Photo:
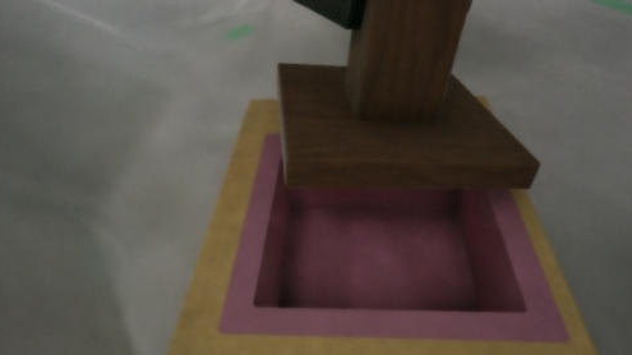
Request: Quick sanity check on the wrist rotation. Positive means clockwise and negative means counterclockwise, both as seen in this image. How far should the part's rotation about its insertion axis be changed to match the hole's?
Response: 9°

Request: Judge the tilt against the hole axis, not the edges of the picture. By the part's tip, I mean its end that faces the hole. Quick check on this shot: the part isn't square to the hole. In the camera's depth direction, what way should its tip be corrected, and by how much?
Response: Away from the camera, 9°

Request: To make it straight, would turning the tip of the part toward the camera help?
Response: No

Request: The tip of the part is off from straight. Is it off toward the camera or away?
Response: toward

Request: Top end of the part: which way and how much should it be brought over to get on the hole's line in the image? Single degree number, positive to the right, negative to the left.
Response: -7°

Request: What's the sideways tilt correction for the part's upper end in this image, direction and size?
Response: Left, 7°

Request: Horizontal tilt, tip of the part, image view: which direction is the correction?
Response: Right

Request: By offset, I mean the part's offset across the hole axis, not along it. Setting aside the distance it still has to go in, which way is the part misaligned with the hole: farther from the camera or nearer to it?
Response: Farther

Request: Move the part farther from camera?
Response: No
